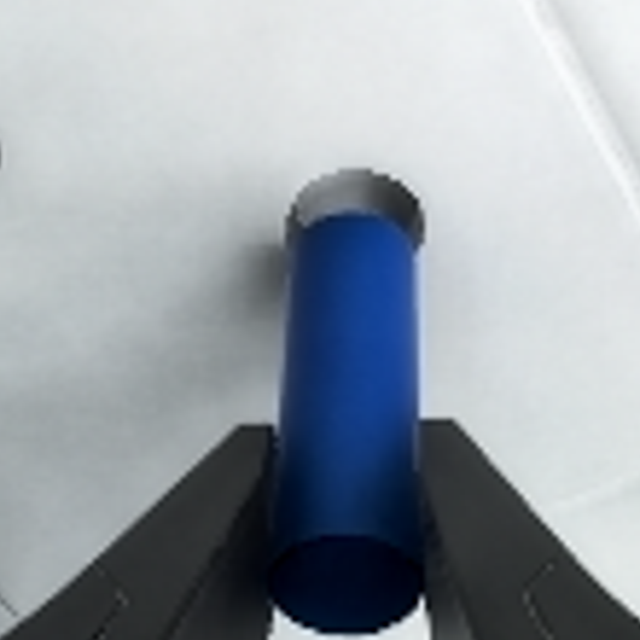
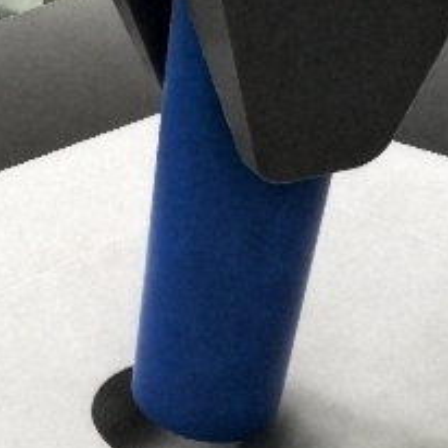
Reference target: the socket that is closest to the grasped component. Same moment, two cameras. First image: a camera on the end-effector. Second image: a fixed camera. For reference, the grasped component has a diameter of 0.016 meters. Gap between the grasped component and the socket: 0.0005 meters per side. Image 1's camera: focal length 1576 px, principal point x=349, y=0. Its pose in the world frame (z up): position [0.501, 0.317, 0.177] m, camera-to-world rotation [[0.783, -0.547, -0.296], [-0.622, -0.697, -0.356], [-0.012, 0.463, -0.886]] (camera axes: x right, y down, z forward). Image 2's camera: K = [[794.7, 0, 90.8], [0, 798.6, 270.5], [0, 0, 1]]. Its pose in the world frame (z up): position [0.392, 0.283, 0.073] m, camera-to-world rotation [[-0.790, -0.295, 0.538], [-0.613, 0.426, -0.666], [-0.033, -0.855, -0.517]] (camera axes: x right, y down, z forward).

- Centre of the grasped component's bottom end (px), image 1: x=353, y=257
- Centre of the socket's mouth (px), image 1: x=355, y=228
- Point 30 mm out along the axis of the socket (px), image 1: x=353, y=390
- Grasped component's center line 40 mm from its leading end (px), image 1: x=347, y=516
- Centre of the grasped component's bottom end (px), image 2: x=204, y=395
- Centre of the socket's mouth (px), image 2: x=170, y=408
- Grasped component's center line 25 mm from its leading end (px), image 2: x=239, y=185
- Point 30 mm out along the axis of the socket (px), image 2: x=177, y=152
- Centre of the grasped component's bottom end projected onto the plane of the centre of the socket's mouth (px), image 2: x=203, y=403
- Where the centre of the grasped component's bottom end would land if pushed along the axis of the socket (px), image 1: x=353, y=252

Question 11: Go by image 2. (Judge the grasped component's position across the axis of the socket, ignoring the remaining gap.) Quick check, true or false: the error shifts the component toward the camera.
False

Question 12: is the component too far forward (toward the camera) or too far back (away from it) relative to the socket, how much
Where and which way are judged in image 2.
too far back, 1.1 mm

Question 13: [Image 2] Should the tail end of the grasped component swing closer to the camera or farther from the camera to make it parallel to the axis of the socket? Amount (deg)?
Closer, 1.6°

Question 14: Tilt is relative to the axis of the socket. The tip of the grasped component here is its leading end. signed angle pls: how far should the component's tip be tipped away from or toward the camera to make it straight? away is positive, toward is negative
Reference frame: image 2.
+1.6°

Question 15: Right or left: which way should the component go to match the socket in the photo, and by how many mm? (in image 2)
Left, 3.6 mm

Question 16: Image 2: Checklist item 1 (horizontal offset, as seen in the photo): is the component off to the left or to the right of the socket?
Right
